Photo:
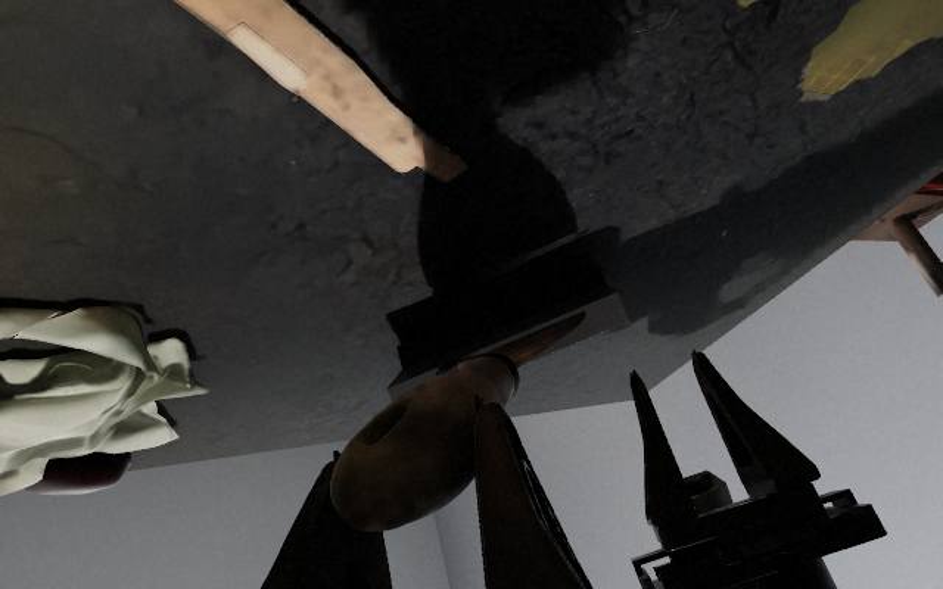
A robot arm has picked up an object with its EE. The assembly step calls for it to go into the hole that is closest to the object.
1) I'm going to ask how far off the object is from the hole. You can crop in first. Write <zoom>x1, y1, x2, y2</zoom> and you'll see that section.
<zoom>350, 129, 810, 589</zoom>
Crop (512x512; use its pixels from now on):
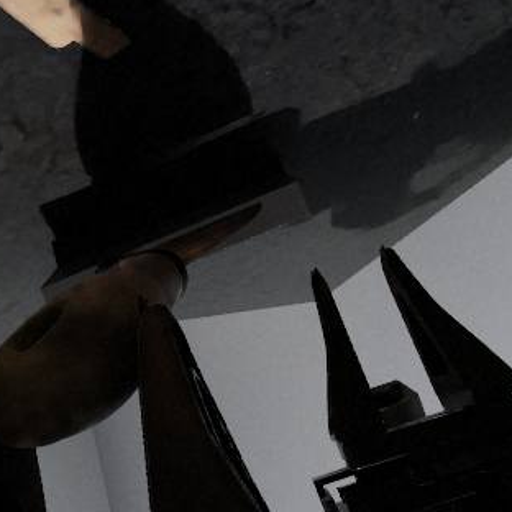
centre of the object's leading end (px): (178, 241)
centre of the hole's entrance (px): (177, 239)
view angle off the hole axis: 11°
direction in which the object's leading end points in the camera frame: [0.16, -0.05, 0.99]
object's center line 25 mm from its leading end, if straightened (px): (177, 253)
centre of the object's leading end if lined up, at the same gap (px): (177, 240)
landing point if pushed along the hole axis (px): (178, 239)
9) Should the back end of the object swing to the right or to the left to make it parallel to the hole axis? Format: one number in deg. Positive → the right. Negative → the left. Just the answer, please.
5
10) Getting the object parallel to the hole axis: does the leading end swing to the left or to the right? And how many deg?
5° left
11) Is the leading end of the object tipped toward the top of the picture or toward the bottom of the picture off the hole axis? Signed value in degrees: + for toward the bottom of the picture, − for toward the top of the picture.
3
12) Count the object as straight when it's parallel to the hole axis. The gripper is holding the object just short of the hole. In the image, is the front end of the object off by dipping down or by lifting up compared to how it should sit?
down
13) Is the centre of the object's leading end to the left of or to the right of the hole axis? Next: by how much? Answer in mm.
1 mm right
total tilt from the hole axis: 6°
